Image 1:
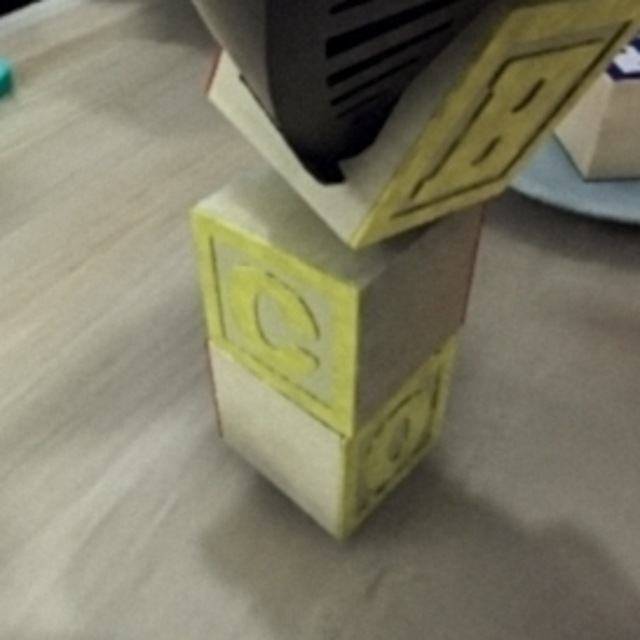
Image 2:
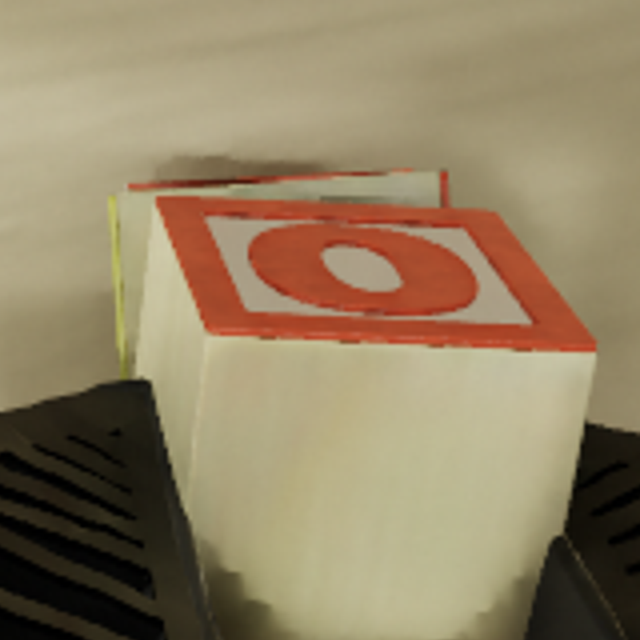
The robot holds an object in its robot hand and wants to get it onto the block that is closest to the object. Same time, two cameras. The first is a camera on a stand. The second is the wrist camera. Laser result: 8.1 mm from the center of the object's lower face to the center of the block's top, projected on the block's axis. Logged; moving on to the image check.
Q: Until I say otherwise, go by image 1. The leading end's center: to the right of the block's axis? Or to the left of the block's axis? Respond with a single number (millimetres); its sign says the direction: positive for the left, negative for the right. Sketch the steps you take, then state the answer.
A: Leading end at (351, 143), block at (335, 193)
Gap along the axis ≈ 8.1 mm
Pushed straight on, it lands at (349, 193)
Its miss has a component of 14.9 px to the right
Scale that way ≈ 7.36 px/mm
Offset = 14.9 / 7.36 = 2.0 mm
Answer: -2.0
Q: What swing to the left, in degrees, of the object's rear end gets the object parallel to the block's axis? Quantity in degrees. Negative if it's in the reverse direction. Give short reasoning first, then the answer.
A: Leading end at (351, 143)
10 mm back along its center line: (386, 79)
If it were straight, that would be at (353, 72)
The difference has a component of 33.3 px to the right
At about 8.6 px/mm, that's 33.3 / 8.6 = 3.9 mm
Its rear end leans asin(3.9 / 10) = 23° that way, so its leading end points to the left
Answer: +23
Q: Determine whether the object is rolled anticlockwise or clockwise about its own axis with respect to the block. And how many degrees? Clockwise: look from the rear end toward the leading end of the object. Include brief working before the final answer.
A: Across its leading end, its midline runs from (283, 79) to (433, 219)
Matched to the block, that would run from (271, 82) to (444, 213)
So it's rolled about 9° clockwise
Answer: Clockwise, 9°
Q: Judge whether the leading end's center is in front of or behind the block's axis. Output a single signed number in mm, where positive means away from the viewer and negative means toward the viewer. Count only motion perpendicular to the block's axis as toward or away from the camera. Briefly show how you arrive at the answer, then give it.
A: Leading end at (351, 143), block at (335, 193)
Gap along the axis ≈ 8.1 mm
Pushed straight on, it lands at (349, 193)
Its miss has a component of 0.7 px toward the viewer
Scale that way ≈ 3.86 px/mm
Offset = 0.7 / 3.86 = 0.2 mm
Answer: -0.2
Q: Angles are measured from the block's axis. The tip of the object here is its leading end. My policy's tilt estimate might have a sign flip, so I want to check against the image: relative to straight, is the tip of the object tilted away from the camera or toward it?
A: The tip is tilted away from the camera.
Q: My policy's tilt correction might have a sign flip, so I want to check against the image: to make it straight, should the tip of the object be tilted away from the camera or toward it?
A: The tip should be tilted toward the camera.
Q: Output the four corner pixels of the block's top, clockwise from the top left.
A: (191, 207), (319, 126), (488, 177), (357, 288)
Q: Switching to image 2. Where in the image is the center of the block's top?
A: (287, 340)
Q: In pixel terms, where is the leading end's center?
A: (301, 363)
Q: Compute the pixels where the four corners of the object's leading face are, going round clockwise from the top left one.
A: (154, 193), (496, 209), (441, 524), (118, 509)
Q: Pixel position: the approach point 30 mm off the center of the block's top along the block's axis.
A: (291, 356)
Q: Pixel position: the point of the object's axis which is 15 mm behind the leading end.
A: (337, 438)
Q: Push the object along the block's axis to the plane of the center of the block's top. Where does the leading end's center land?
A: (300, 359)
